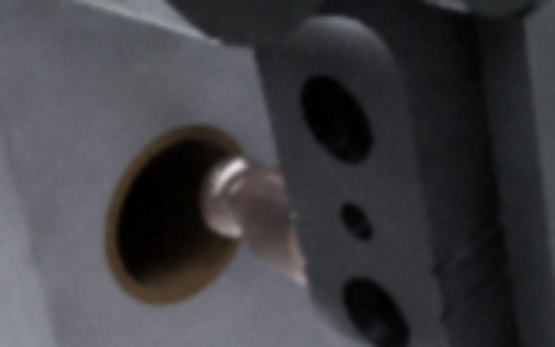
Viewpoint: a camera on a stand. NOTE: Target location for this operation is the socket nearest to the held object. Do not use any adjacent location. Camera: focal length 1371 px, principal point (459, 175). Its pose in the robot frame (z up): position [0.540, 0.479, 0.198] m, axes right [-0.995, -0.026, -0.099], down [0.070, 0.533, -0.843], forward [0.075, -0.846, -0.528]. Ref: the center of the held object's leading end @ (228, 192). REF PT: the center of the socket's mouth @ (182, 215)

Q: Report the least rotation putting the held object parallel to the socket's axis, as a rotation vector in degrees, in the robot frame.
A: [-2, -3, 1]
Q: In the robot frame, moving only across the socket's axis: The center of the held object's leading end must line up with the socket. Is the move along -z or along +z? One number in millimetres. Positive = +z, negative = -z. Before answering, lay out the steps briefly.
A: Move toward the bottom of the picture ≈ 4.1 mm, along [0.45, 0.58, -0.68]
Move to the far side ≈ 0.8 mm, along [-0.42, -0.54, -0.73]
z: 4.1 × -0.68 + 0.8 × -0.73 = -3.4 mm
Answer: -3.4
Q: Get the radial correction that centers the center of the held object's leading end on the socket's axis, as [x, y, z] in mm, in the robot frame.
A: [1.5, 1.9, -3.4]
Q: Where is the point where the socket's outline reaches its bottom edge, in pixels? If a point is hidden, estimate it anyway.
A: (148, 289)
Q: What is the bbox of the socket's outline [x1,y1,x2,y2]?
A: [116, 138, 242, 291]
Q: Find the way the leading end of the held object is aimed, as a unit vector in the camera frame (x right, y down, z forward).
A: [-0.75, -0.23, 0.62]
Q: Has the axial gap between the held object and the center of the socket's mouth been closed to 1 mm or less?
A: No
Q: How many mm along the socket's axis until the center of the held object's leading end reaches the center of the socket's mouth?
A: 5.5 mm
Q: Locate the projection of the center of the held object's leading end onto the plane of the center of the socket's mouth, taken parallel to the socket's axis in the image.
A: (193, 177)
